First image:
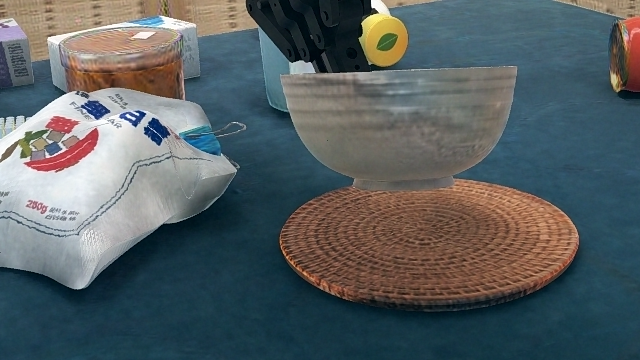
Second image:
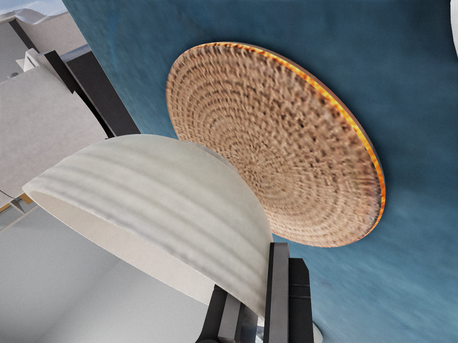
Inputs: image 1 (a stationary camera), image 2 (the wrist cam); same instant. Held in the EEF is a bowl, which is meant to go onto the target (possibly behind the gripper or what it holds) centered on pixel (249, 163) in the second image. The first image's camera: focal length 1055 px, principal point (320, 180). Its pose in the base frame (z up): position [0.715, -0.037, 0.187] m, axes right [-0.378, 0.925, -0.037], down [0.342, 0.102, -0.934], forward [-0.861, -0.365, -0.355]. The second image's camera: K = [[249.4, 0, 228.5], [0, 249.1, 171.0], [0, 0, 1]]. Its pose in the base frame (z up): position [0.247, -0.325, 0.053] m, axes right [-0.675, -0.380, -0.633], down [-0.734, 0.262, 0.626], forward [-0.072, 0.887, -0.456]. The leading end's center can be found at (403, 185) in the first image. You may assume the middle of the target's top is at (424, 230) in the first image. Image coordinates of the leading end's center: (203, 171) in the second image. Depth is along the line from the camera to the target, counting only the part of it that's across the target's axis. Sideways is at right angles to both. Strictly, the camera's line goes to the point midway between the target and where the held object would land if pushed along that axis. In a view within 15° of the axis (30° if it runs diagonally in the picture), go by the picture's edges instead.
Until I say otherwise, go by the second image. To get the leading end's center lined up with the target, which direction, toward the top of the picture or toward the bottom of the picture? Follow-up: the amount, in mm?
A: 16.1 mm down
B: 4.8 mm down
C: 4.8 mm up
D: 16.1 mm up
A

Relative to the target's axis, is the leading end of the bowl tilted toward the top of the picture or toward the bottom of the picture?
up

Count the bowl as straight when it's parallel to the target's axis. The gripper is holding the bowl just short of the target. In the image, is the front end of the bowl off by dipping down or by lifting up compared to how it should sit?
up

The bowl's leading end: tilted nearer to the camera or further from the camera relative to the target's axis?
further
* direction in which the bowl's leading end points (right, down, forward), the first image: [0.04, 0.99, 0.10]
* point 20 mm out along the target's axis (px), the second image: (230, 182)
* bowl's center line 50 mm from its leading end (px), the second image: (155, 250)
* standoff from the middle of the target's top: 30.7 mm
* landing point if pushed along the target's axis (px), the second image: (236, 141)
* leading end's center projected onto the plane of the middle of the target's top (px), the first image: (404, 241)
